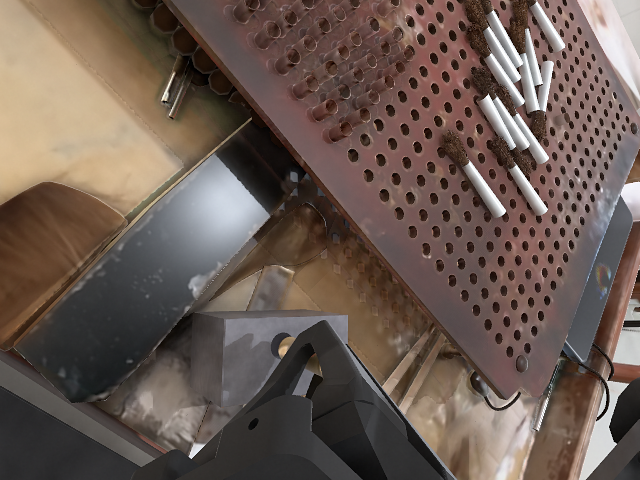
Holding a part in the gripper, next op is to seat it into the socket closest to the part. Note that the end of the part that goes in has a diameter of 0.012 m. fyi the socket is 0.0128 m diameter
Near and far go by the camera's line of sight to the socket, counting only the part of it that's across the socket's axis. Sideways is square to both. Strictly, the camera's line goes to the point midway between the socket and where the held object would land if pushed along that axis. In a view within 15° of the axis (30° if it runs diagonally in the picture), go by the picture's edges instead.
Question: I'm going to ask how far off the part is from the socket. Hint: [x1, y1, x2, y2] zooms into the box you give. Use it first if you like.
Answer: [210, 280, 330, 400]
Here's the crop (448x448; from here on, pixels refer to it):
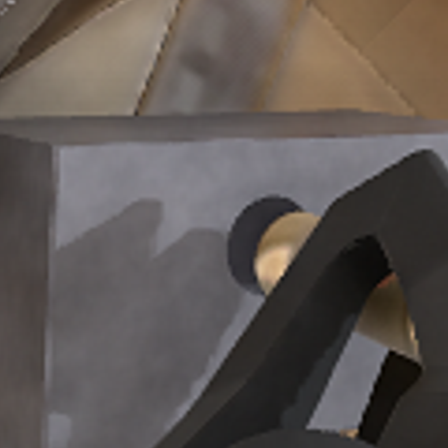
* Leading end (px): [293, 258]
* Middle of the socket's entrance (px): [271, 246]
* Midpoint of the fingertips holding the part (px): [427, 225]
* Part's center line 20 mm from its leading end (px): [383, 285]
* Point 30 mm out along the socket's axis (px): [398, 280]
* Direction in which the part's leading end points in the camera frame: [-0.56, 0.05, 0.83]
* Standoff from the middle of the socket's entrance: 13.7 mm
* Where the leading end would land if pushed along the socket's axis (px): [240, 243]
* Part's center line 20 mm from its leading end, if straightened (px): [383, 283]
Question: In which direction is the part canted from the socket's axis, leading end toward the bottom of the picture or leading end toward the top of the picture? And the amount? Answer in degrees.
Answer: Up, 1 deg
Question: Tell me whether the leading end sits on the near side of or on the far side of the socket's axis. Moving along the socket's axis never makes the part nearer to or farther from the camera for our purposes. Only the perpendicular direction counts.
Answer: Near side
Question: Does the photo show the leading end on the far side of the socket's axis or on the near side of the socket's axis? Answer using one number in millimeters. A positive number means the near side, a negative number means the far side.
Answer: 4.4
